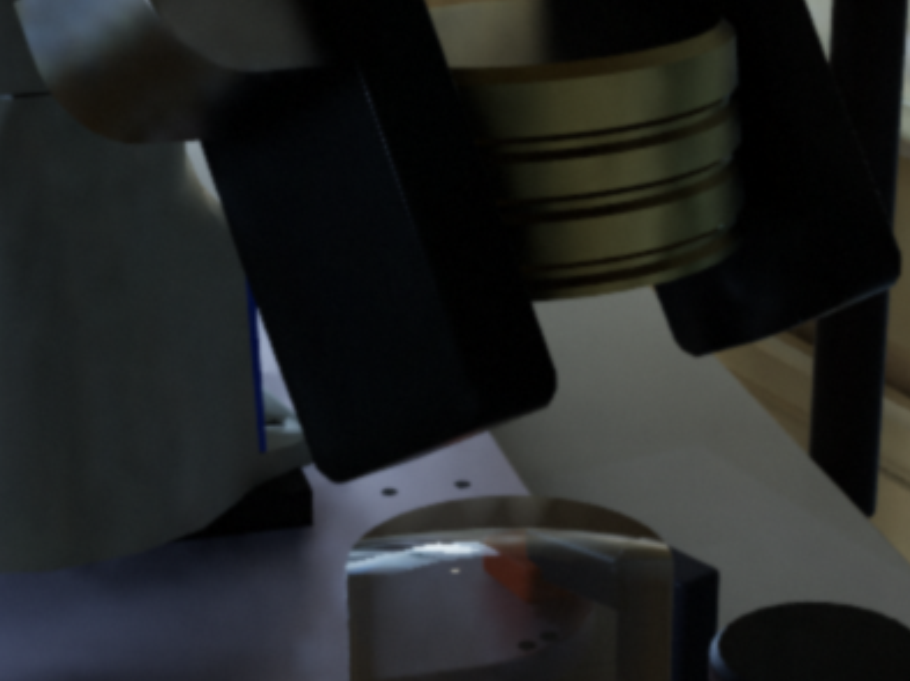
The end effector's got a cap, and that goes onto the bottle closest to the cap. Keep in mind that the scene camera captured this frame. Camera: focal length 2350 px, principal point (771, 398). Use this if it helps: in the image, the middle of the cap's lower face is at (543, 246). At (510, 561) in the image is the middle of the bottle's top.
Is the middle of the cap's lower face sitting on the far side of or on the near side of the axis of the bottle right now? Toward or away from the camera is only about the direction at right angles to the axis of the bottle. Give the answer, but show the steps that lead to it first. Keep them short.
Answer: Bottom at (543, 246), bottle at (510, 561)
Gap along the axis ≈ 22.6 mm
Pushed straight on, it lands at (541, 517)
Its miss has a component of 44.4 px to the far side
Scale that way ≈ 5.48 px/mm
Offset = 44.4 / 5.48 = 8.1 mm
Final answer: Far side

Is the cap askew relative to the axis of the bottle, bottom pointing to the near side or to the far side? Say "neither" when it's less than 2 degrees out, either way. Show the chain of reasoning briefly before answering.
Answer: Bottom at (543, 246)
10 mm back along its center line: (532, 117)
If it were straight, that would be at (543, 118)
The difference has a component of 1.9 px to the far side
At about 3.51 px/mm, that's 1.9 / 3.51 = 0.5 mm
Its tail end leans asin(0.5 / 10) = 3° that way, so its bottom points to the near side
Final answer: Near side

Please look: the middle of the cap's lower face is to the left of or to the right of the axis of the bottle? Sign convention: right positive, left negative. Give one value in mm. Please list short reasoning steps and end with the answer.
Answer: Bottom at (543, 246), bottle at (510, 561)
Gap along the axis ≈ 22.6 mm
Pushed straight on, it lands at (541, 517)
Its miss has a component of 30.3 px right
Scale that way ≈ 12.92 px/mm
Offset = 30.3 / 12.92 = 2.3 mm
Final answer: 2.3

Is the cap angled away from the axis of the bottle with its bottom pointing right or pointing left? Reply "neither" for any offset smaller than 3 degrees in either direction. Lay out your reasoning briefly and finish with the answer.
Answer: Bottom at (543, 246)
10 mm back along its center line: (532, 117)
If it were straight, that would be at (543, 118)
The difference has a component of 11.7 px left
At about 13.5 px/mm, that's 11.7 / 13.5 = 0.9 mm
Its tail end leans asin(0.9 / 10) = 5° that way, so its bottom points right
Final answer: Right

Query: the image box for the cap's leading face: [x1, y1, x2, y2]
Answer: [337, 196, 746, 305]

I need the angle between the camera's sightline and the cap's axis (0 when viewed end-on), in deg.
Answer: 75 degrees

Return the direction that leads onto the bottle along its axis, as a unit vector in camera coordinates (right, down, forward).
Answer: [-0.04, 0.93, 0.37]

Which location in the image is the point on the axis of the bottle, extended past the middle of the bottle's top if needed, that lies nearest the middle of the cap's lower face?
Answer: (511, 281)
